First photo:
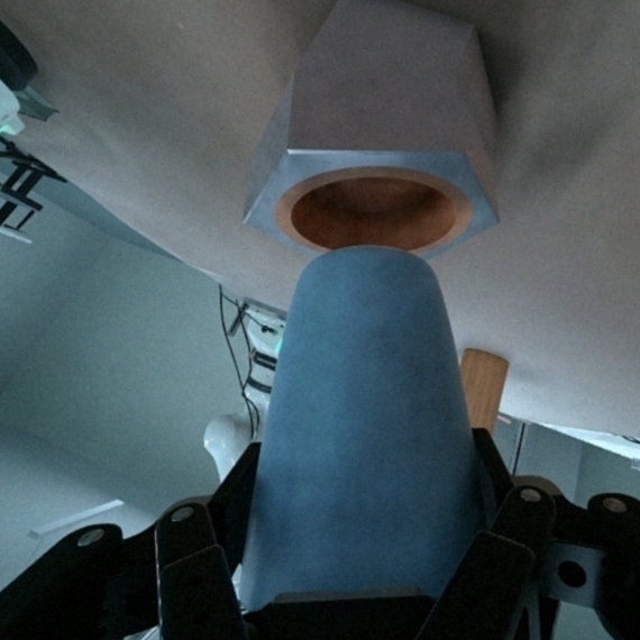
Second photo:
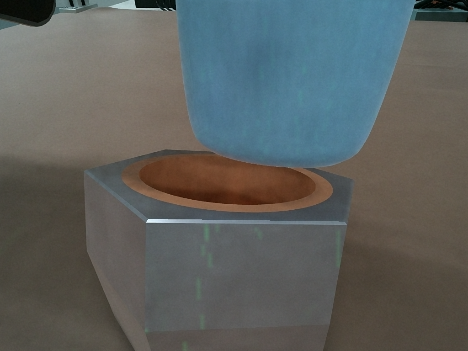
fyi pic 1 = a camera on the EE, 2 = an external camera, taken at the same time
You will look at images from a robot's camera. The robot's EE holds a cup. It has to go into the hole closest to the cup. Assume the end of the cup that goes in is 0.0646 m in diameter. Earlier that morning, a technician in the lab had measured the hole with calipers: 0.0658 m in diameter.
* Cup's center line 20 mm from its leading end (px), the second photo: [280, 93]
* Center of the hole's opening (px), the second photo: [228, 174]
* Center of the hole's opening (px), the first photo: [374, 223]

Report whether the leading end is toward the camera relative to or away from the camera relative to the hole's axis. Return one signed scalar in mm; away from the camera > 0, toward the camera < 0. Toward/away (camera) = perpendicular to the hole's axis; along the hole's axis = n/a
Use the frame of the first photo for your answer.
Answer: 17.4
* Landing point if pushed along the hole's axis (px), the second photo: [270, 184]
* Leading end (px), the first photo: [368, 265]
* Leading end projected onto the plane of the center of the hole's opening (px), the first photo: [368, 241]
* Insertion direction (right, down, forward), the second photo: [-0.08, 0.96, 0.26]
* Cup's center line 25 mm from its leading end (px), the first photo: [368, 322]
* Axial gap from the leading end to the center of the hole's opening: 11.5 mm
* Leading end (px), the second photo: [273, 152]

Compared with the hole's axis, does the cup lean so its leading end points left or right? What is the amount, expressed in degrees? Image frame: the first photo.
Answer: 0°
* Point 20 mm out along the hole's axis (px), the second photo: [232, 122]

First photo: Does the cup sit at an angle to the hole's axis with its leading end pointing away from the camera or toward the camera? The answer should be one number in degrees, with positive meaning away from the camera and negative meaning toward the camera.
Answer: 0
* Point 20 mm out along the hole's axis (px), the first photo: [375, 270]
